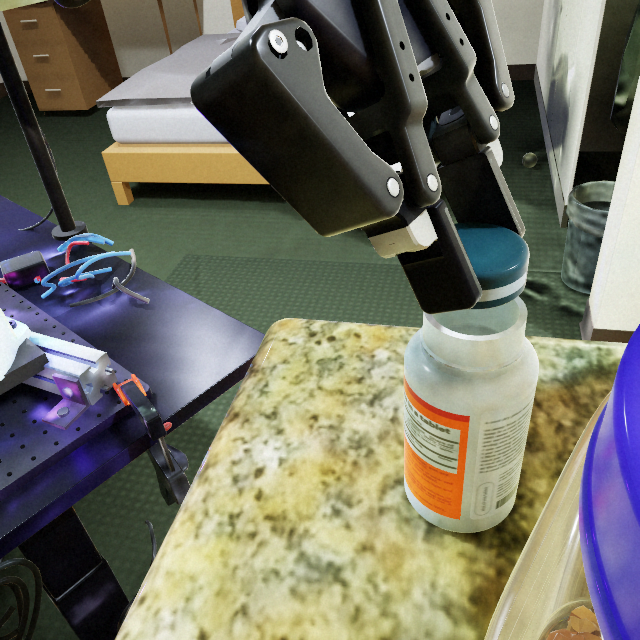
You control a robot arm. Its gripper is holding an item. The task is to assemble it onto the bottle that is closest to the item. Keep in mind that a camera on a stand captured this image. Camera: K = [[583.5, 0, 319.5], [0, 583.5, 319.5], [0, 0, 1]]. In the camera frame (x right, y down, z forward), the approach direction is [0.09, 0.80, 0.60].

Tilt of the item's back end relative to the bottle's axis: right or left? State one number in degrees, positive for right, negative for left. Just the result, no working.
-1
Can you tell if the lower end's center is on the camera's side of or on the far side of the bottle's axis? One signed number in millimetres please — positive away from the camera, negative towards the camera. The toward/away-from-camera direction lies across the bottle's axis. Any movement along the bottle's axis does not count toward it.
11.3
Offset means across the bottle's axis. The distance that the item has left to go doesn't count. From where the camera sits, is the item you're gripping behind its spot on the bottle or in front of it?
Behind
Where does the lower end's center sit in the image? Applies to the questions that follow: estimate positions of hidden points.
(470, 279)
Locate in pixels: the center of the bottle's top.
(474, 308)
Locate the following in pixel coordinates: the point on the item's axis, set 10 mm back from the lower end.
(471, 255)
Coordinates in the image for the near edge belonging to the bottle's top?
(472, 340)
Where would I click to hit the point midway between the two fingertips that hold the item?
(479, 276)
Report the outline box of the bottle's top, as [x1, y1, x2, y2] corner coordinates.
[423, 280, 527, 340]
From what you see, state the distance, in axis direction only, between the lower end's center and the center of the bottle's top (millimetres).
5.1 mm
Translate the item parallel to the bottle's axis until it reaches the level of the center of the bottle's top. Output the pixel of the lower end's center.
(469, 290)
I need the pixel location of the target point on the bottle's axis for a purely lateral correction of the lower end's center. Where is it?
(475, 297)
